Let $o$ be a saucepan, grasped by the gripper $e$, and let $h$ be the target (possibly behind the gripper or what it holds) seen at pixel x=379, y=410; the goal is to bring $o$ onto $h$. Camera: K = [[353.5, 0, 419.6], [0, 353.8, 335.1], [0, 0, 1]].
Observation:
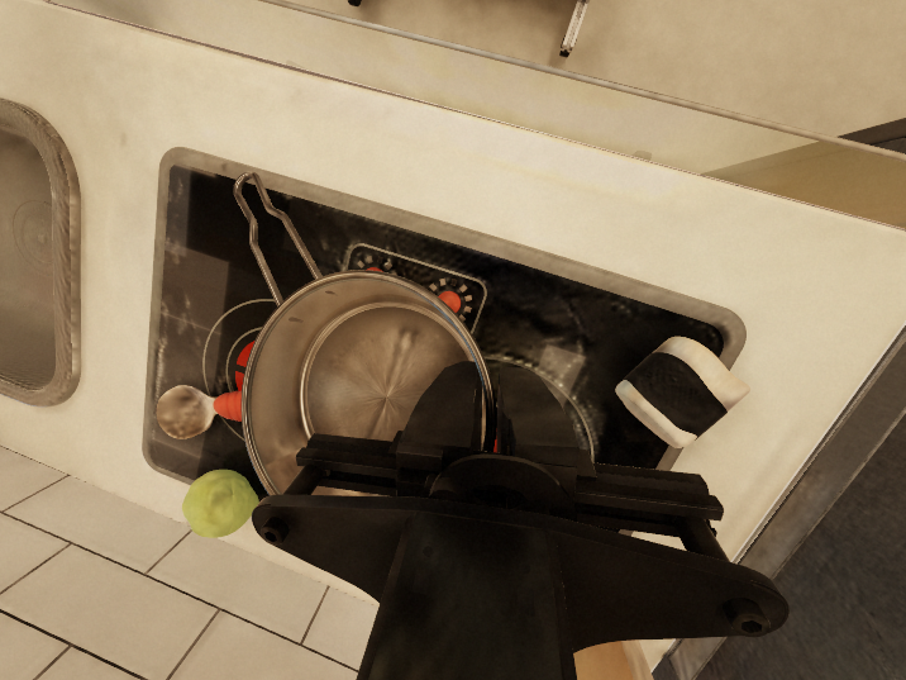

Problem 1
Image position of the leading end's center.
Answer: (387, 397)

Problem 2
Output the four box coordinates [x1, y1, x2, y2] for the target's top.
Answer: [148, 156, 737, 632]

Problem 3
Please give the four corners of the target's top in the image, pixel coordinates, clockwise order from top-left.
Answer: (170, 156), (737, 328), (562, 632), (148, 463)

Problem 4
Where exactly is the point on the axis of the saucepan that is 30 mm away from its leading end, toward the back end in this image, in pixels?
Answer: (357, 409)

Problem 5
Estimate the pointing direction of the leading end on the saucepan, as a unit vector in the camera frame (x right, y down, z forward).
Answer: [0.27, 0.02, 0.96]

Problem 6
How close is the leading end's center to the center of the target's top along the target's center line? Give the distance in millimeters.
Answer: 24.3 mm

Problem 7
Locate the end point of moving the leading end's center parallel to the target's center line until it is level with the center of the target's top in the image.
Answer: (400, 377)

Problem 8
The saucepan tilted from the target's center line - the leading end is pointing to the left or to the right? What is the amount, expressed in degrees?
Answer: right, 5 degrees

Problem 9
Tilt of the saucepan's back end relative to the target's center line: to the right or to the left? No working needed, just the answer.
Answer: left

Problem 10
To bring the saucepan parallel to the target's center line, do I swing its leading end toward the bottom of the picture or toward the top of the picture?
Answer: up

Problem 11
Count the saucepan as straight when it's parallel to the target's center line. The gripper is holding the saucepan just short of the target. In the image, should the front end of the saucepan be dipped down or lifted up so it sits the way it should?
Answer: up

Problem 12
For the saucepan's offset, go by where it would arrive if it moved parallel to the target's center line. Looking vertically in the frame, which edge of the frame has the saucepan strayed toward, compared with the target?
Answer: The top edge
